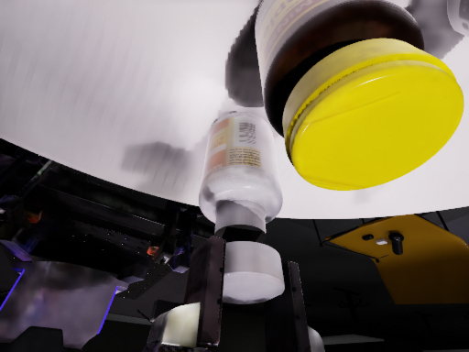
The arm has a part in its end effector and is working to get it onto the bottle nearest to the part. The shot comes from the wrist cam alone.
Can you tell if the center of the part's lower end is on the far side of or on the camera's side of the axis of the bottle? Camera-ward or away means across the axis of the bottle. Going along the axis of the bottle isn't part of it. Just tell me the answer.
camera's side

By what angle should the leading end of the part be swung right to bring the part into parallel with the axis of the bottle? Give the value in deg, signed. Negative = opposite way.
1.0

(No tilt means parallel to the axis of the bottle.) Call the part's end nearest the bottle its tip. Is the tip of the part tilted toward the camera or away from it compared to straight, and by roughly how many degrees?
Away from the camera, 5.5°

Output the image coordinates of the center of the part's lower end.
[242, 260]

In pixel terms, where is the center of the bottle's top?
[240, 237]

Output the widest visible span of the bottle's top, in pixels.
52 px

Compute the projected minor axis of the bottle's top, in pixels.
23 px

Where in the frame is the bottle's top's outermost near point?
[240, 224]

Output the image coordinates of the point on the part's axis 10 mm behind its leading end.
[242, 280]

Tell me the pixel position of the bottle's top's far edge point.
[240, 248]

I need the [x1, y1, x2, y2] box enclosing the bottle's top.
[214, 224, 266, 247]

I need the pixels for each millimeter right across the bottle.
1.7

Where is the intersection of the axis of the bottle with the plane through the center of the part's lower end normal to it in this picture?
[240, 265]

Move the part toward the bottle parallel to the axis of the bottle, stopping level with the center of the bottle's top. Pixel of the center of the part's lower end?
[242, 231]
